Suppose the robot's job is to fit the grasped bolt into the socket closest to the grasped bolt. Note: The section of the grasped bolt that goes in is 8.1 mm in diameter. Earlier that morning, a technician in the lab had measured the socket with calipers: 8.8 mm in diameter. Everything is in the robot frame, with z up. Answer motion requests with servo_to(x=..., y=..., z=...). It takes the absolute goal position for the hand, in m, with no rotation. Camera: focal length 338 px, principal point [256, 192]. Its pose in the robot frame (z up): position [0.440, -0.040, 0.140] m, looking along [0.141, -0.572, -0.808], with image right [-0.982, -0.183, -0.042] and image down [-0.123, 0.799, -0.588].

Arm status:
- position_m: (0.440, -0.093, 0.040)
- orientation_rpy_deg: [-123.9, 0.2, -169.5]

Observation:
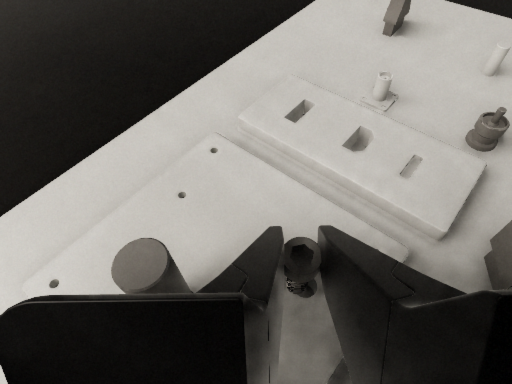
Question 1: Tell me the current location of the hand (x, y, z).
(0.440, -0.093, 0.040)
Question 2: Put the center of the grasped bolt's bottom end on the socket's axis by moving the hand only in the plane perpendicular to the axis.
servo_to(x=0.437, y=-0.093, z=0.040)
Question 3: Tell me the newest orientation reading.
[-123.9, 0.2, -169.5]
